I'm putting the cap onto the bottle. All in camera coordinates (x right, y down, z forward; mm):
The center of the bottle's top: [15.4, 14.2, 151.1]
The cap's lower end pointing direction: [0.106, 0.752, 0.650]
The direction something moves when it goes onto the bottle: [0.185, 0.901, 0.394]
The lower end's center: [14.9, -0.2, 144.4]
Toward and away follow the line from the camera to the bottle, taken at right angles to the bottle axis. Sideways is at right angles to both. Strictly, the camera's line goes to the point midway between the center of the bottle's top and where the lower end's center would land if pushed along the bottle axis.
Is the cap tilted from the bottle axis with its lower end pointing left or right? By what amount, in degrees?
Left, 4°
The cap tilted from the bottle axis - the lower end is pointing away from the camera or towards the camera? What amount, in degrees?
Away, 17°
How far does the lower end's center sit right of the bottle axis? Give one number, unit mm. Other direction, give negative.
2.4
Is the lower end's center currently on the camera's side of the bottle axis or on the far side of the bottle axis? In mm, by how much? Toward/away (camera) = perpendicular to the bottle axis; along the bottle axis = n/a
Camera's side, 0.4 mm
